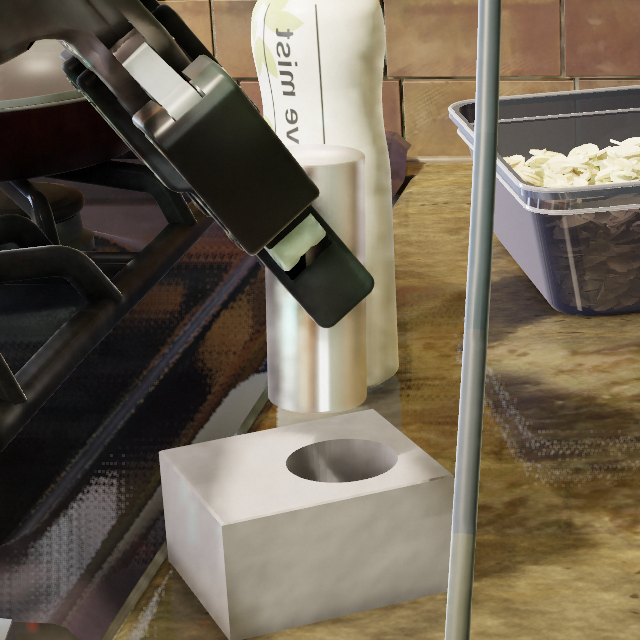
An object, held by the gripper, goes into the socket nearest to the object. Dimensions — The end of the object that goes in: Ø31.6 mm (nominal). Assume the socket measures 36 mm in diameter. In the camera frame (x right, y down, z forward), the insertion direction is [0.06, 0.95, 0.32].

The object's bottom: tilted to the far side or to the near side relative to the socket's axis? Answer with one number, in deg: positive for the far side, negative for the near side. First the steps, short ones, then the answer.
If it were straight, the object would be seen about 69° from end-on
It's seen about 71° from end-on
Its top leans 71 - 69 = 2° to the far side, so its bottom points to the near side
Final answer: -2
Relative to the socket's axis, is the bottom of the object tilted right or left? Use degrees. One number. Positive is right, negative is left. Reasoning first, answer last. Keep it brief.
Bottom at (317, 397)
50 mm back along its center line: (317, 245)
If it were straight, that would be at (308, 247)
The difference has a component of 9.2 px right
At about 3.23 px/mm, that's 9.2 / 3.23 = 2.8 mm
Its top leans asin(2.8 / 50) = 3° that way, so its bottom points left
Final answer: -3
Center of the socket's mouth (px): (341, 460)
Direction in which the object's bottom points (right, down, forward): [0.00, 0.96, 0.29]
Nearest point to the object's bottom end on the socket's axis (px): (338, 398)
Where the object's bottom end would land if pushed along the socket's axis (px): (321, 458)
